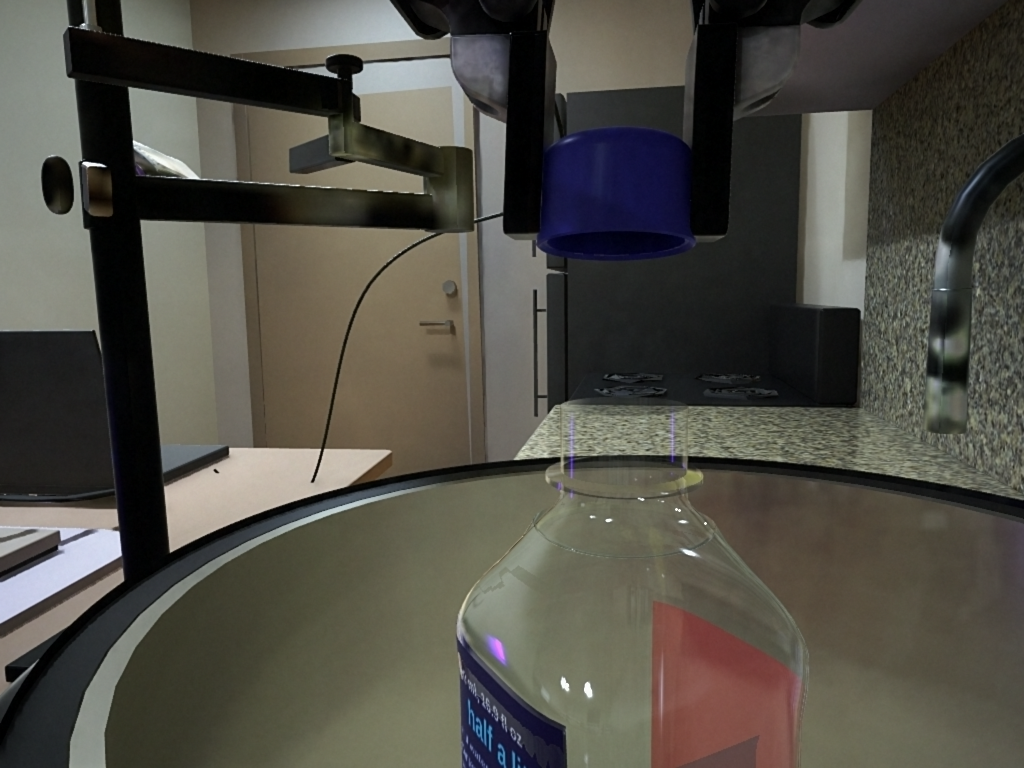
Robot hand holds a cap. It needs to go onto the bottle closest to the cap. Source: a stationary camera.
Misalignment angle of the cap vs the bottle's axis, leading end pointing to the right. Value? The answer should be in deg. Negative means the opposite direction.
-0.7
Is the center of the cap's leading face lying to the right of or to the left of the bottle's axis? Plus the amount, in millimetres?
left, 1.8 mm
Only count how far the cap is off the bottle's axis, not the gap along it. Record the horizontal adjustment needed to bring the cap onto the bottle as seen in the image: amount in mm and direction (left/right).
1.8 mm right
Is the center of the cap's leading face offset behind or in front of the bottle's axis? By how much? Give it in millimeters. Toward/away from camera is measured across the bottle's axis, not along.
behind, 1.9 mm
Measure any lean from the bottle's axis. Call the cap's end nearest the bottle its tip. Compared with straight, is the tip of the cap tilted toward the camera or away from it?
The tip is tilted 7.6° toward the camera.
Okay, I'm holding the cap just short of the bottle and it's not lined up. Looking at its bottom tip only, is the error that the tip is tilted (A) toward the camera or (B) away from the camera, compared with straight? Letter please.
A
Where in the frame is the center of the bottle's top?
(623, 405)
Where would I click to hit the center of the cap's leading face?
(615, 247)
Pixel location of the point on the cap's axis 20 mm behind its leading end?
(616, 147)
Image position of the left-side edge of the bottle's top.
(559, 405)
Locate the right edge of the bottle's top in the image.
(688, 405)
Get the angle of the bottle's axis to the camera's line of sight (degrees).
81.3°
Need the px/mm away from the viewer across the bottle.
0.8
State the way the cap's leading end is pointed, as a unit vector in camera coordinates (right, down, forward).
[-0.02, 1.00, -0.01]
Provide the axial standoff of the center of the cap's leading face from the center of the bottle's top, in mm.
31.5 mm
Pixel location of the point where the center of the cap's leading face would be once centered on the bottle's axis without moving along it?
(623, 246)
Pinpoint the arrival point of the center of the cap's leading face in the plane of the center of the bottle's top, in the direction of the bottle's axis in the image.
(614, 404)
